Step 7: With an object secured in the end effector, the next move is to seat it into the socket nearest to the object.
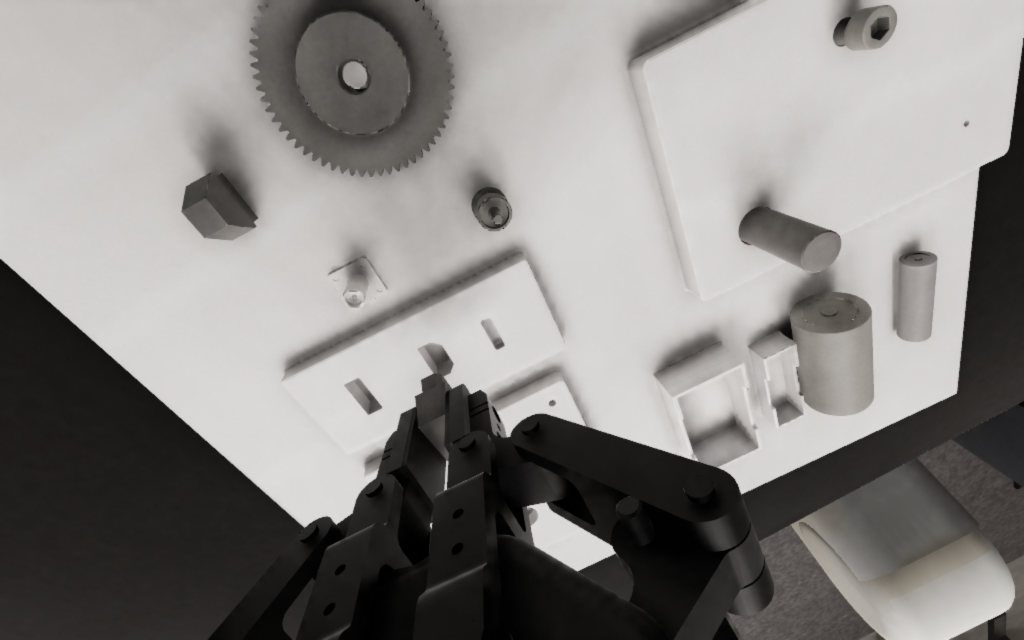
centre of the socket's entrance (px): [437, 359]
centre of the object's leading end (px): [440, 388]
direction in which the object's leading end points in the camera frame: [-0.24, -0.54, 0.81]
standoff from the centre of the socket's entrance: 24.7 mm
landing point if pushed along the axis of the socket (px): [437, 356]
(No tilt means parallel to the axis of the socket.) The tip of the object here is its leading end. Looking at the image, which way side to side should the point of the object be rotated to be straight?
Right
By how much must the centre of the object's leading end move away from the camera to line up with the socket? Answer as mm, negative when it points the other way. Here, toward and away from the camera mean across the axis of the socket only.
1.7
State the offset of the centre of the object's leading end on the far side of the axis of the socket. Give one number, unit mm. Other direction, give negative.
-1.7
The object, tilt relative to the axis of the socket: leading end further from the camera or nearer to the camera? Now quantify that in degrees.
nearer, 6°
